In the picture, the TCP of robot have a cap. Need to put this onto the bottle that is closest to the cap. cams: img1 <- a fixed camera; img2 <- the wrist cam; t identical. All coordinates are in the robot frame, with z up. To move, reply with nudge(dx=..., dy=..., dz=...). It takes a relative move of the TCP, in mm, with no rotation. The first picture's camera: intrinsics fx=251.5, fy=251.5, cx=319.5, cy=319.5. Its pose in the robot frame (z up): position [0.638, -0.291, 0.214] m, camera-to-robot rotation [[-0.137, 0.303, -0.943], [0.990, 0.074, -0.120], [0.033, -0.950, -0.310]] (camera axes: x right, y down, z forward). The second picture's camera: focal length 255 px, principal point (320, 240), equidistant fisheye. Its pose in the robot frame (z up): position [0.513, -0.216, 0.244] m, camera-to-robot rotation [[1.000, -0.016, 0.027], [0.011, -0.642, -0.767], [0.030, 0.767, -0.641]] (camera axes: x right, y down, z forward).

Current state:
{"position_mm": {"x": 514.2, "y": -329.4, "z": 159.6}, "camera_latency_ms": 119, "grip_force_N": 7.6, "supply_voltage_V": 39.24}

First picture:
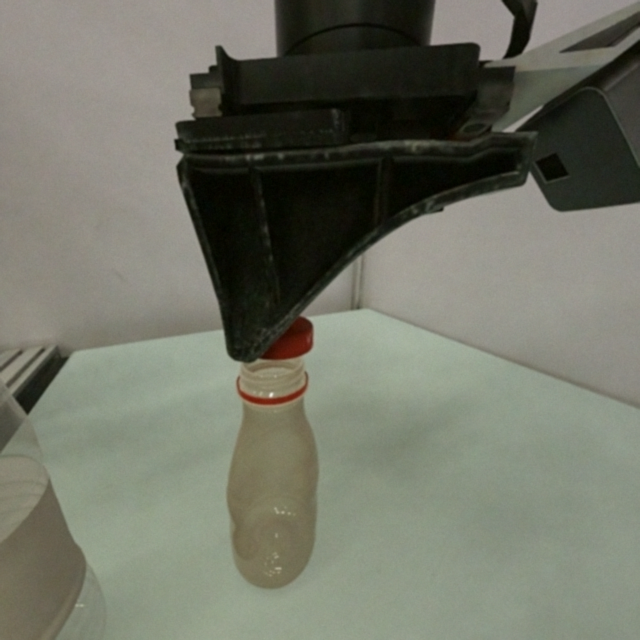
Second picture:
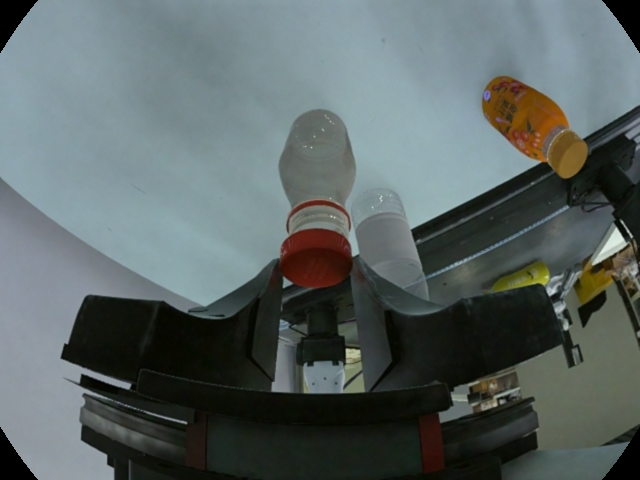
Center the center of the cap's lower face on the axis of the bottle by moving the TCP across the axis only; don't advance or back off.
nudge(dx=2.1, dy=-2.1, dz=0.0)
